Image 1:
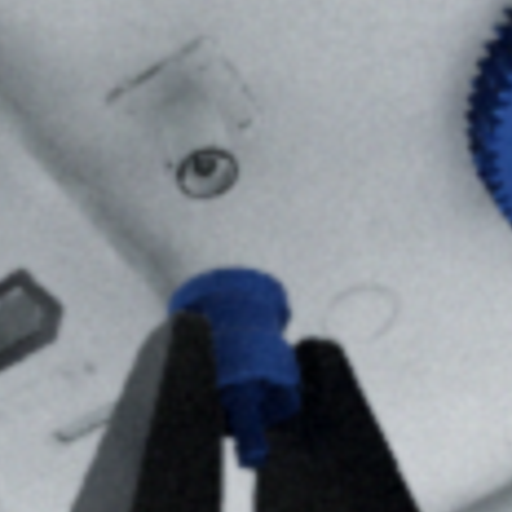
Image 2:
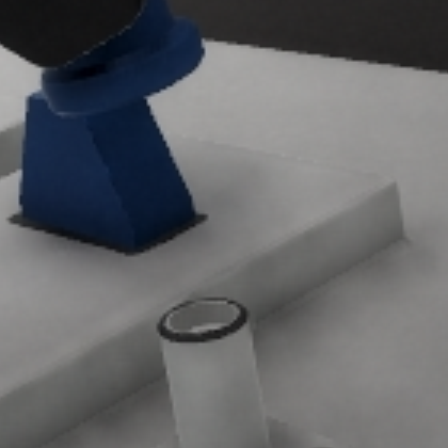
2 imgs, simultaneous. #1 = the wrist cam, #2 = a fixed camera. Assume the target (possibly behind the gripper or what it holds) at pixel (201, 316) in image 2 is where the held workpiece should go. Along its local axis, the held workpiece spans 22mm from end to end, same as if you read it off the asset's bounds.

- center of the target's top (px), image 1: (208, 175)
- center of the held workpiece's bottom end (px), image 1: (226, 303)
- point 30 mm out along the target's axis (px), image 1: (259, 326)
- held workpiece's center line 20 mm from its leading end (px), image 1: (251, 444)
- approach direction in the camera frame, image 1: [-0.25, -0.50, 0.83]
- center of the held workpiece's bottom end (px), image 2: (128, 83)
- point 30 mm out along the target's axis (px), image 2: (146, 6)
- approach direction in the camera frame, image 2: [0.19, 0.93, 0.32]
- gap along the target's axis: 22.8 mm
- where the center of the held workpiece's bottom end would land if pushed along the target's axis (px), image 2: (170, 313)
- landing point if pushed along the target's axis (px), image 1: (191, 191)
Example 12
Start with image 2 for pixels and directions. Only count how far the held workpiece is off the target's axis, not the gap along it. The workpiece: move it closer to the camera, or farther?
Closer
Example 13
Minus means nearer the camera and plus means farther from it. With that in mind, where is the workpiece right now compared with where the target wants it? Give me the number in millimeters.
+1.9 mm
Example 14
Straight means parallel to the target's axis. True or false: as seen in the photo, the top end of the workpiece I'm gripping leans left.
True
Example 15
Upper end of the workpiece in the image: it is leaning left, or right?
left
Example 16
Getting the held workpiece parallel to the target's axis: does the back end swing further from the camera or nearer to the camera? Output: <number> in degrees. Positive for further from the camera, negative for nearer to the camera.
-3
